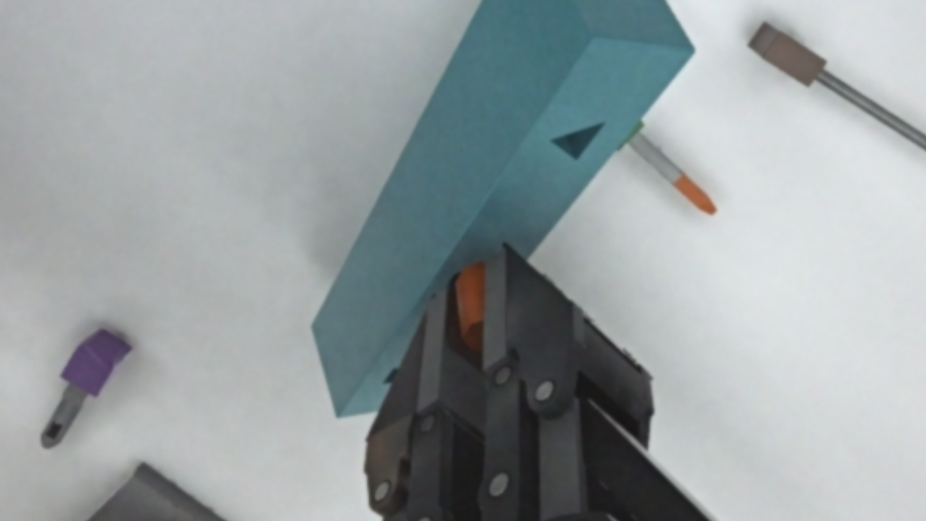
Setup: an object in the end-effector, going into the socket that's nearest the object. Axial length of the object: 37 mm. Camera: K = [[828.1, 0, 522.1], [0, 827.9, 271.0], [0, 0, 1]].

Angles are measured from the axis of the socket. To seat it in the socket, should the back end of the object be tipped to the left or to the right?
right
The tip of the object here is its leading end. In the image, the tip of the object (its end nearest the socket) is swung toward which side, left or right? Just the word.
right
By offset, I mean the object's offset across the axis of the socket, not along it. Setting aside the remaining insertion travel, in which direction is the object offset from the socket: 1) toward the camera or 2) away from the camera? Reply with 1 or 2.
1
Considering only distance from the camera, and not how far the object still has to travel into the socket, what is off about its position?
It is too close to the camera
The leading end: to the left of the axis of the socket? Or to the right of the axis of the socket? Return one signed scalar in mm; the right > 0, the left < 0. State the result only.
1.7
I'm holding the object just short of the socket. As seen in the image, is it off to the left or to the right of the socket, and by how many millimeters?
To the right, 1.7 mm
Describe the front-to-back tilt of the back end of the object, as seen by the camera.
Leaning toward the camera
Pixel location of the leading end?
[482, 279]
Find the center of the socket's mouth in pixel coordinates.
[474, 278]
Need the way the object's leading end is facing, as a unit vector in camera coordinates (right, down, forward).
[-0.14, -0.71, 0.69]
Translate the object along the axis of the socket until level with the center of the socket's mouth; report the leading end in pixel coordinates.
[476, 265]
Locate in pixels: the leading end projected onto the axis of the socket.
[479, 292]
